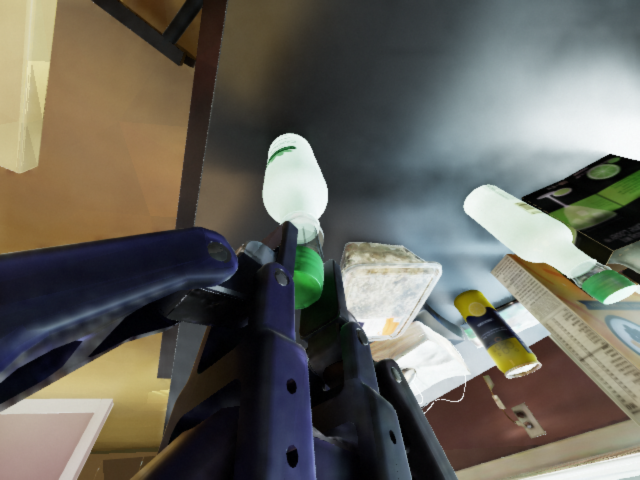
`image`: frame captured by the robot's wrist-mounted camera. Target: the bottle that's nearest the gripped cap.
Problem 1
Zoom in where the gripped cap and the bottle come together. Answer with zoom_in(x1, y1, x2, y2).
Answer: zoom_in(250, 220, 350, 320)
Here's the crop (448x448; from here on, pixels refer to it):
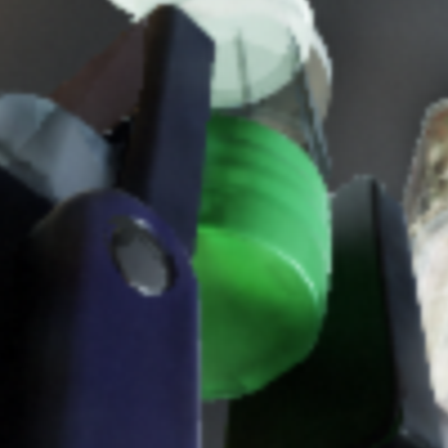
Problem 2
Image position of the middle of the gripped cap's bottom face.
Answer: (211, 201)
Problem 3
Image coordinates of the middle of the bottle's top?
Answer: (241, 174)
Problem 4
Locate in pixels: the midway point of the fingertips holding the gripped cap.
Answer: (230, 160)
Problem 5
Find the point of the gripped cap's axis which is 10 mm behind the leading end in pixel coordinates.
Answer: (202, 266)
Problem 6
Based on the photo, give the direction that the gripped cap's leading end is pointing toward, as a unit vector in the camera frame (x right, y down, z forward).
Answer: [0.01, -0.56, 0.83]
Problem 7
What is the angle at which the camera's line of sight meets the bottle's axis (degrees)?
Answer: 42.9
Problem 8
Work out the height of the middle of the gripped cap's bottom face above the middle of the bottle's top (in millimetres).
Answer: 4
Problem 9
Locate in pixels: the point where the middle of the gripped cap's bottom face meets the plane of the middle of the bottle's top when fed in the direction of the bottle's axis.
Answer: (209, 176)
